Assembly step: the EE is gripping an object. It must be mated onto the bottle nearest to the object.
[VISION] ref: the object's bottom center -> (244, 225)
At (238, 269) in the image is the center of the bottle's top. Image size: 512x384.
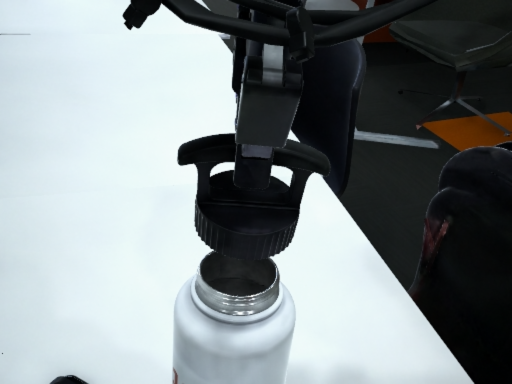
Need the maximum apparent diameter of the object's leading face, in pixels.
100 px
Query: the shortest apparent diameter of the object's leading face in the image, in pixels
65 px
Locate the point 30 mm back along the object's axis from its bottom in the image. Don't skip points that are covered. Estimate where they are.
(249, 190)
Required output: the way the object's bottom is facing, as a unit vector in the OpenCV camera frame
[-0.13, 0.79, 0.60]
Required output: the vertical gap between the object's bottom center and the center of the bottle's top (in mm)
38.2 mm
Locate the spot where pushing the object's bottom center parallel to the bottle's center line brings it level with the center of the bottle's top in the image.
(240, 269)
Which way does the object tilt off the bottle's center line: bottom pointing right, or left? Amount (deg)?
left, 2.7°
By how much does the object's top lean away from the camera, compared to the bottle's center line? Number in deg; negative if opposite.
-5.7
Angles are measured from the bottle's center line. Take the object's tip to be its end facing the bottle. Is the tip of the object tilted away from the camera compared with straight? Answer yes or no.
yes
